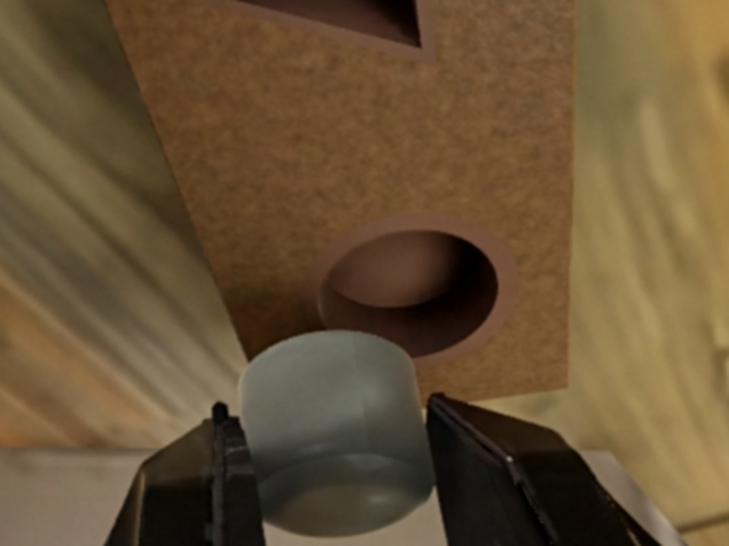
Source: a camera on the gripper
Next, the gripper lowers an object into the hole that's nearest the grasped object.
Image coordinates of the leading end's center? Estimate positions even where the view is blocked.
[325, 380]
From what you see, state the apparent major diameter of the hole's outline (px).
182 px
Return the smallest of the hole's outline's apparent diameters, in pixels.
127 px
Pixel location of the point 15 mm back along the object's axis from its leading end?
[338, 488]
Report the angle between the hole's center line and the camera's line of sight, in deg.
44.1 deg
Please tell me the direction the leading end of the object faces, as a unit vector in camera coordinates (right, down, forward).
[-0.04, -0.84, 0.55]
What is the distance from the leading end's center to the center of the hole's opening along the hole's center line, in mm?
13.2 mm
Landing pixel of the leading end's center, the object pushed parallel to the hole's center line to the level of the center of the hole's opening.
[322, 306]
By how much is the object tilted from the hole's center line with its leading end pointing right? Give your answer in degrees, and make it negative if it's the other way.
-3.1
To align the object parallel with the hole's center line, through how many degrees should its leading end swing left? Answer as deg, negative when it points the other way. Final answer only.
-3.1
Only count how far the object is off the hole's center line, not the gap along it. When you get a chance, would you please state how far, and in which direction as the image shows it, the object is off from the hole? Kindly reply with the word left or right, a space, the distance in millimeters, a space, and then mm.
left 11.2 mm
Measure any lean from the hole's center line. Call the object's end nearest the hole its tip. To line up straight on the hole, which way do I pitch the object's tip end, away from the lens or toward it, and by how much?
Away from the lens, 8.2°
